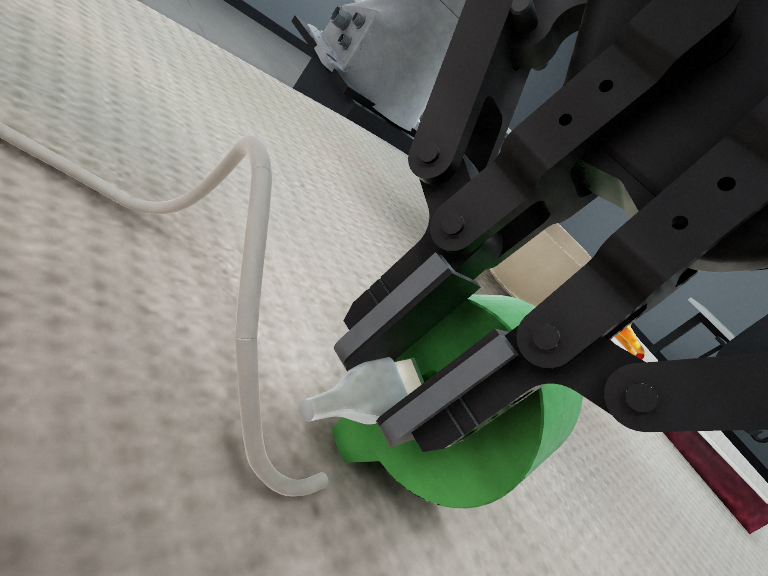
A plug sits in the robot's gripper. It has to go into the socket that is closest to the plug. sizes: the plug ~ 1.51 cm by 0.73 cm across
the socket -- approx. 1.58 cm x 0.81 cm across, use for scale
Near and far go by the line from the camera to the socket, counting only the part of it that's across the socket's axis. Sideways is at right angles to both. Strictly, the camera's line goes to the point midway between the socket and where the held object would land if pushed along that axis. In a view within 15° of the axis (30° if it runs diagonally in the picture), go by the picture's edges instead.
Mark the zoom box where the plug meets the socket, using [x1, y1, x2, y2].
[260, 280, 480, 500]
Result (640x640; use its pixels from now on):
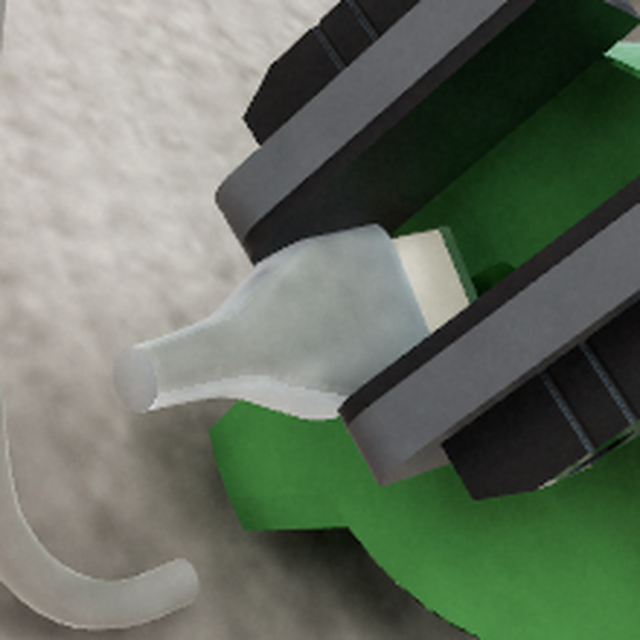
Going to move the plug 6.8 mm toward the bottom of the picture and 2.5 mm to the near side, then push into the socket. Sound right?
Yes. It's already straight, so go ahead.
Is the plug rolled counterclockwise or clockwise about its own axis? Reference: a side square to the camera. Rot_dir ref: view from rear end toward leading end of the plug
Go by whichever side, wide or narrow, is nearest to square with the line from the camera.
Counterclockwise
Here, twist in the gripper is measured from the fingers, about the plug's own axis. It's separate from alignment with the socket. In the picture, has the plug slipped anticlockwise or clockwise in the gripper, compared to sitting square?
clockwise
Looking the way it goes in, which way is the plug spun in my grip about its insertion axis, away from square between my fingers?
Clockwise
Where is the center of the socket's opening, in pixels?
(514, 346)
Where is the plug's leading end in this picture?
(461, 287)
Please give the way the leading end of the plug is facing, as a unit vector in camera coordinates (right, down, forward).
[0.60, 0.00, 0.80]
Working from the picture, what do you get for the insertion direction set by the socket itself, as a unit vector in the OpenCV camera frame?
[0.59, 0.02, 0.81]
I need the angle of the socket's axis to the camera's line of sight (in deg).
31
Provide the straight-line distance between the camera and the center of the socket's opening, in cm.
13.7 cm
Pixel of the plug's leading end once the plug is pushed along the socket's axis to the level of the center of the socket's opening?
(472, 284)
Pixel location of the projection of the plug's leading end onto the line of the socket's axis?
(503, 349)
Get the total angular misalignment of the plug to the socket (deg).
2
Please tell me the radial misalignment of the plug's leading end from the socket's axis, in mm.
7.3
